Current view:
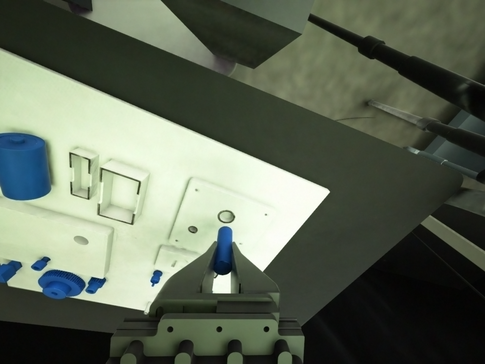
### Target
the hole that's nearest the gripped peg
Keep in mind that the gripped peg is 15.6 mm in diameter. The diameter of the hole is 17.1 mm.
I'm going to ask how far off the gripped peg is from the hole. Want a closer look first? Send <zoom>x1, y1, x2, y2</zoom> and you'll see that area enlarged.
<zoom>170, 210, 270, 310</zoom>
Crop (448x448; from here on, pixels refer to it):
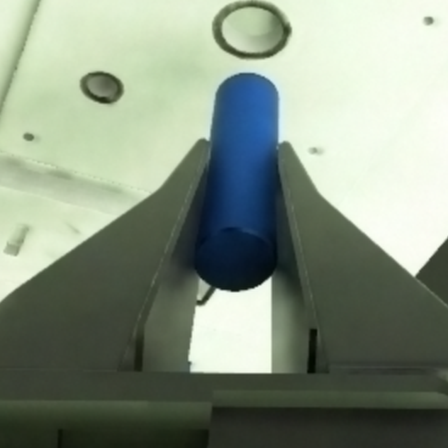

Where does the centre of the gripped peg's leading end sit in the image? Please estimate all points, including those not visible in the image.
[247, 98]

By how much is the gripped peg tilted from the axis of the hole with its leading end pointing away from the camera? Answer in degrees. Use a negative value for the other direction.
10

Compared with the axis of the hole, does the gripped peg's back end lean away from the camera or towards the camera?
Towards

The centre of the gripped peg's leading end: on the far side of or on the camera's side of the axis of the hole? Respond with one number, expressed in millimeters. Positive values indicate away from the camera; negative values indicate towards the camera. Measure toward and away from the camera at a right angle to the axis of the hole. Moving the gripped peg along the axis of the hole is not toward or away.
-4.8

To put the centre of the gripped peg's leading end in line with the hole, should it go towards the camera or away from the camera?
Away

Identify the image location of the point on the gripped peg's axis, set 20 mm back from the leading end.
[243, 154]

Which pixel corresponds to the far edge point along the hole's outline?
[250, 54]

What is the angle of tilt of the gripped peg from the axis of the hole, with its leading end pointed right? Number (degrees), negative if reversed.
0

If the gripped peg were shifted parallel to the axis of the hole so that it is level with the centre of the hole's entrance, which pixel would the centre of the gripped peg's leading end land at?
[254, 18]

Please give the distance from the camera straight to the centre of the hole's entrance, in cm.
22.4 cm

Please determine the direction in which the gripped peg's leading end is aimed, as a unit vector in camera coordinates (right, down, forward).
[-0.05, -0.35, 0.94]

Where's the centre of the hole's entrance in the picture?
[252, 31]
